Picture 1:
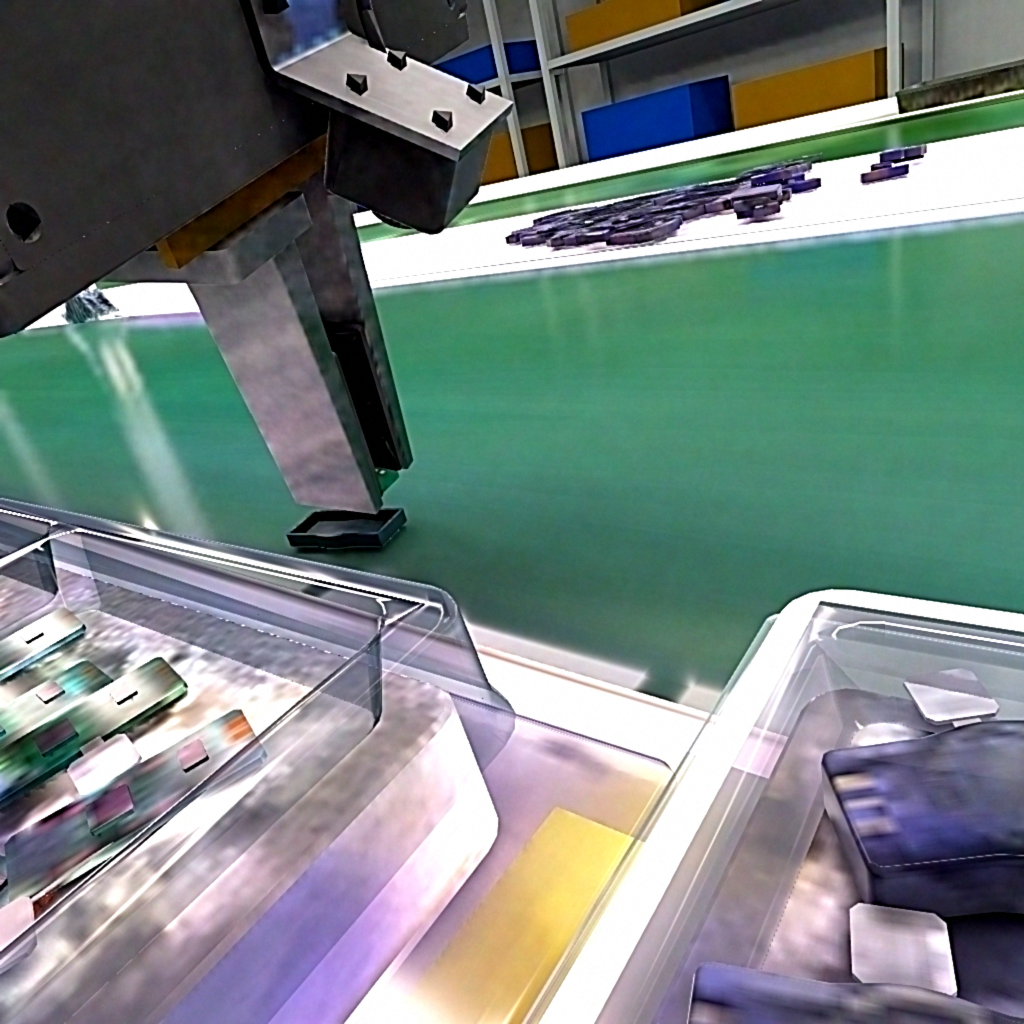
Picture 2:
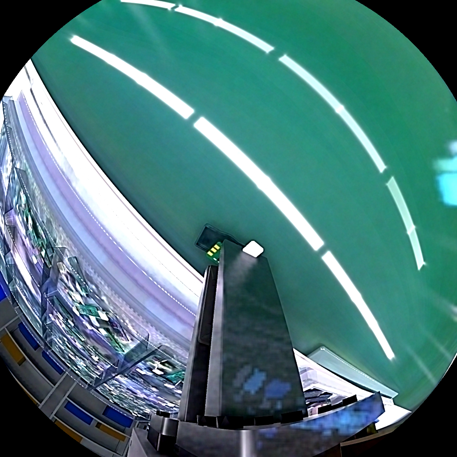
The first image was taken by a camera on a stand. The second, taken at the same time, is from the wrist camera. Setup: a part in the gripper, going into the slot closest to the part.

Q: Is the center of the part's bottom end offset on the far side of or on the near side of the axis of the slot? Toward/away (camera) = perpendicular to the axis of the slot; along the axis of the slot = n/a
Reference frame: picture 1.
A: near side
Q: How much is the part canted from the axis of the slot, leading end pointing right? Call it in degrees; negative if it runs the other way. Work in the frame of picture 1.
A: 4
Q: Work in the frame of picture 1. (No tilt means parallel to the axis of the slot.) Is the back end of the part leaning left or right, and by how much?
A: Left, 4°
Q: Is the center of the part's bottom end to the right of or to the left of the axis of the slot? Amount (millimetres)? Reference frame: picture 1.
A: right, 5.7 mm
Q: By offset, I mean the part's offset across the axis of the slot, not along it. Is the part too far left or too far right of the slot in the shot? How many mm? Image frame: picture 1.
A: Right, 5.7 mm
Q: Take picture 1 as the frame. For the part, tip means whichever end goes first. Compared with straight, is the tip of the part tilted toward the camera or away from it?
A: The tip is tilted 13° away from the camera.
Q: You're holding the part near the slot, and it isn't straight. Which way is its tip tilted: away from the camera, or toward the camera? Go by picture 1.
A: away
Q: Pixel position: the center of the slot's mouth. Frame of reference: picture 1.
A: (344, 521)
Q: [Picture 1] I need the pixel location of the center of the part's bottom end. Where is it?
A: (350, 477)
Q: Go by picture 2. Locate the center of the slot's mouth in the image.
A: (223, 248)
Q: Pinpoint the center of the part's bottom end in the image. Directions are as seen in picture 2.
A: (233, 263)
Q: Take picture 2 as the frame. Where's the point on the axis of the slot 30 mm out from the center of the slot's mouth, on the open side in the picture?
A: (216, 270)
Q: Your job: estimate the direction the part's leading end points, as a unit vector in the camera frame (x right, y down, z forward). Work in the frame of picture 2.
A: [0.09, -0.45, 0.89]
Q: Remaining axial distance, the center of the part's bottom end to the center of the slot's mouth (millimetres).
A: 13.8 mm
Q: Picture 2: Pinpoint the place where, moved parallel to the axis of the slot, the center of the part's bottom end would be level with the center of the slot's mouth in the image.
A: (234, 254)
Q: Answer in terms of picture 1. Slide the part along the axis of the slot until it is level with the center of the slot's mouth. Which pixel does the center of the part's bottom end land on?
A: (365, 521)
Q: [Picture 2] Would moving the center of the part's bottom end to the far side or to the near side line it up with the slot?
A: near side
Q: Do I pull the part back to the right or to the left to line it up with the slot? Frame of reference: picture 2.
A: left
